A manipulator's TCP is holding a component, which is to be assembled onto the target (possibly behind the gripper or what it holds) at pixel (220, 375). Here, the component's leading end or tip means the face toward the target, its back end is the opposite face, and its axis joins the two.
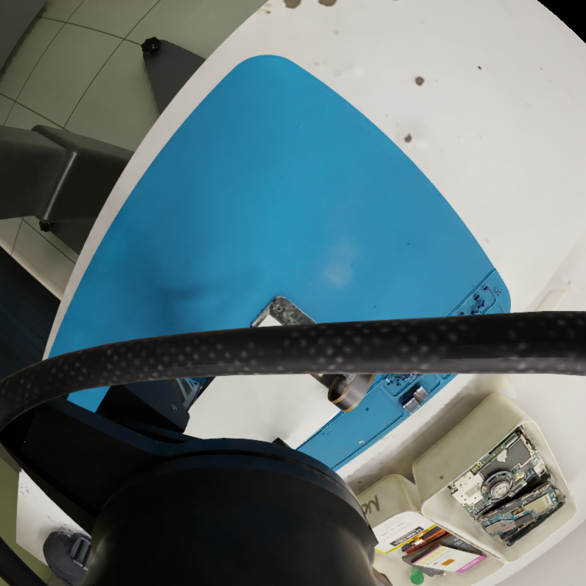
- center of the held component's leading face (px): [256, 413]
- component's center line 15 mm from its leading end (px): [253, 429]
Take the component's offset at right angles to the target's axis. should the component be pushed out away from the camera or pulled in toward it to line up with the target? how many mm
pulled in toward the camera, 16.2 mm
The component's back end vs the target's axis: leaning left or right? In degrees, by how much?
right, 1°
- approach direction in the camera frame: [0.11, -0.41, 0.91]
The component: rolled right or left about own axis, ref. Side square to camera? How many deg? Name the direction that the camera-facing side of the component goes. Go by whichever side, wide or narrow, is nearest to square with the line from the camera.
right, 29°
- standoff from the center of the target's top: 1.0 mm
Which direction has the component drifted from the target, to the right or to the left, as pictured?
It has drifted to the right.
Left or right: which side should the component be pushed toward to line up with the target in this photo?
left
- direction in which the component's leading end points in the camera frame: [0.10, -0.41, 0.91]
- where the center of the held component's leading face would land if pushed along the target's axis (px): [256, 412]
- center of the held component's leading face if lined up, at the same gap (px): [219, 376]
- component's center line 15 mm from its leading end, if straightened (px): [253, 428]
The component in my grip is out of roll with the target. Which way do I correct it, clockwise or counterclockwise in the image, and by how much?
Clockwise, by 3°.
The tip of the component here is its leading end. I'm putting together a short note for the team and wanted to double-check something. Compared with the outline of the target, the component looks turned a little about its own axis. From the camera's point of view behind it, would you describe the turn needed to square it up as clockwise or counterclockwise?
Clockwise
